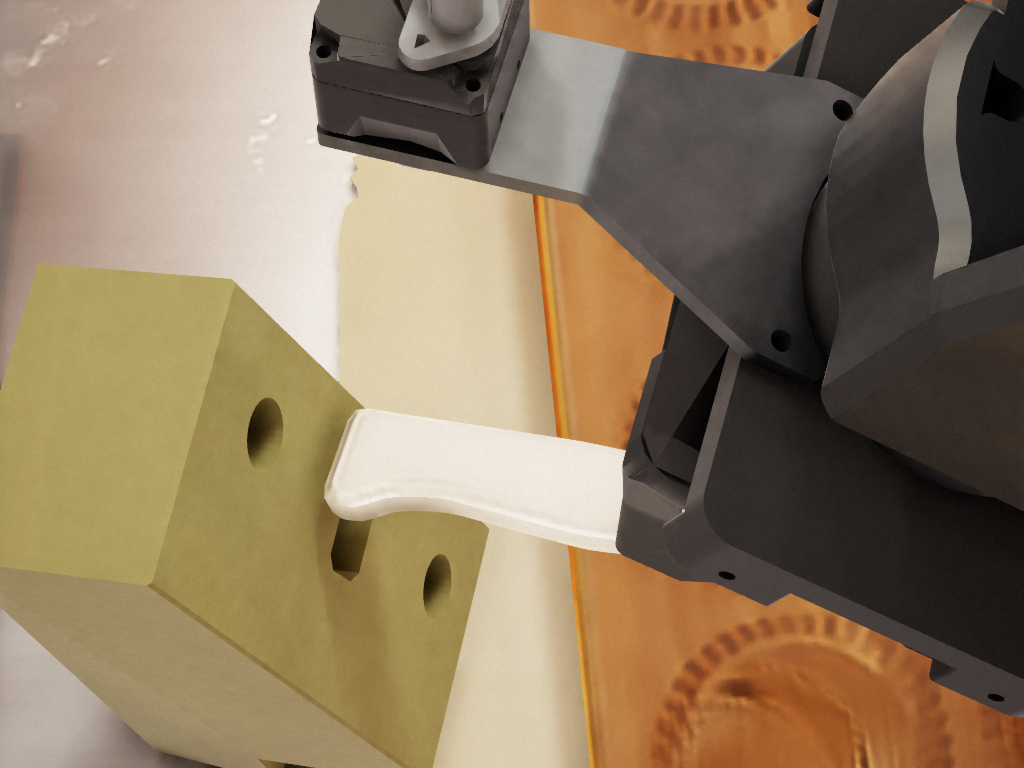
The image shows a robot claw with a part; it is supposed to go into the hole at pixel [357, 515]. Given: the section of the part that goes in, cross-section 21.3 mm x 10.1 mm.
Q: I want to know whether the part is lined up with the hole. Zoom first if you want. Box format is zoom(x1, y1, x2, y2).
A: zoom(180, 290, 640, 750)
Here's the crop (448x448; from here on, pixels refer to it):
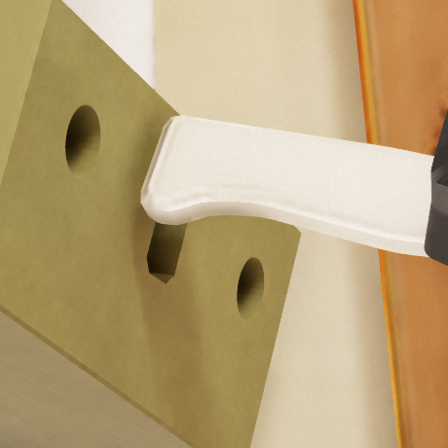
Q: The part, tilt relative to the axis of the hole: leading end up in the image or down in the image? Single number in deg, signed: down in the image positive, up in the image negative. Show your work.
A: Leading end at [155, 165]
50 mm back along its center line: [410, 210]
If it were straight, that would be at [402, 192]
The difference has a component of 17.5 px down in the image
At about 5.51 px/mm, that's 17.5 / 5.51 = 3.2 mm
Its back end leans asin(3.2 / 50) = 4° that way, so its leading end points up in the image
So: -4
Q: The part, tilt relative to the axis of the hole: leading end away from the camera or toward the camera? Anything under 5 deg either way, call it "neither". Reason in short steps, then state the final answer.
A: If it were straight, the part would be seen about 63° from end-on
It's seen about 70° from end-on
Its back end leans 70 - 63 = 7° away from the camera, so its leading end points toward the camera
So: toward
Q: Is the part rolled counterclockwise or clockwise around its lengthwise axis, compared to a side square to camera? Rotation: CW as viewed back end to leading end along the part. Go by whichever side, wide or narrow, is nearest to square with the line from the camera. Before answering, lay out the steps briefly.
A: Across its leading end, its midline runs from [139, 210] to [171, 121]
Square to the camera, that would run from [146, 217] to [164, 114]
So it's rolled about 27° clockwise
So: clockwise
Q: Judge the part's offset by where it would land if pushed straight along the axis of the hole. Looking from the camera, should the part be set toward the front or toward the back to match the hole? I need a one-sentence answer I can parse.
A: It should be set toward the back.
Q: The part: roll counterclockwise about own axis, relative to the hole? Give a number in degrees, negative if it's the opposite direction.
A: -10
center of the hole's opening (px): [172, 219]
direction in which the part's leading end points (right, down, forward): [-0.95, -0.16, 0.29]
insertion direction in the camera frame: [-0.91, -0.08, 0.40]
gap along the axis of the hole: 1.8 mm
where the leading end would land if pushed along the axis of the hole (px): [147, 165]
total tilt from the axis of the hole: 8 deg
